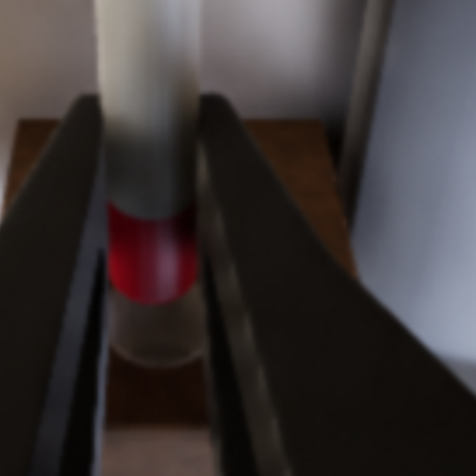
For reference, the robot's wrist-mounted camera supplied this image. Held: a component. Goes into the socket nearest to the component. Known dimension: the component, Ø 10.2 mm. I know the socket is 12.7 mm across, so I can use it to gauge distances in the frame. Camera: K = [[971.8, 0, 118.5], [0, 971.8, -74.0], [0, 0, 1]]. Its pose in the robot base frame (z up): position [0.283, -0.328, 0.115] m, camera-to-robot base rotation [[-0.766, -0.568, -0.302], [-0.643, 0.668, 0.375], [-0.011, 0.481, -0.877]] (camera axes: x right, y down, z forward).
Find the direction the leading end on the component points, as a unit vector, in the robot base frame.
[-0.67, 0.75, -0.01]
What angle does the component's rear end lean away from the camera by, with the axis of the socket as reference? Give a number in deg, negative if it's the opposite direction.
0
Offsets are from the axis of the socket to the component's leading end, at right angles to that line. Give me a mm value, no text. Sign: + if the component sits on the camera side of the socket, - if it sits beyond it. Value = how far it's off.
-1.5
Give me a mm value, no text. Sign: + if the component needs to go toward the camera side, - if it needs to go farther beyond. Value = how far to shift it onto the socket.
1.5
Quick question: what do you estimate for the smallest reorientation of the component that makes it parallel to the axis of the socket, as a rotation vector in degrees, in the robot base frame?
[0, 0, 0]
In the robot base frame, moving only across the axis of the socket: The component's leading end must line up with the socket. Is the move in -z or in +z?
+z
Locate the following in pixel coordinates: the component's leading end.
(153, 277)
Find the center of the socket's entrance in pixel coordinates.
(159, 315)
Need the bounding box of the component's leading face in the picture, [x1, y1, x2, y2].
[110, 244, 195, 313]
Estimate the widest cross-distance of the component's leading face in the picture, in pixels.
85
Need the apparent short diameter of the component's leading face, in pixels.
68
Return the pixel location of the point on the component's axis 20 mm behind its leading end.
(151, 148)
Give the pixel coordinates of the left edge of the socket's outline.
(106, 315)
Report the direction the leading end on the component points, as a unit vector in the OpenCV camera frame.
[0.03, 0.87, 0.49]
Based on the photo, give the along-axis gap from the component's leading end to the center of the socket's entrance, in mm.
4.7
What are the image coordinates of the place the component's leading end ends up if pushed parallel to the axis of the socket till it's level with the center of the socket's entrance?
(153, 305)
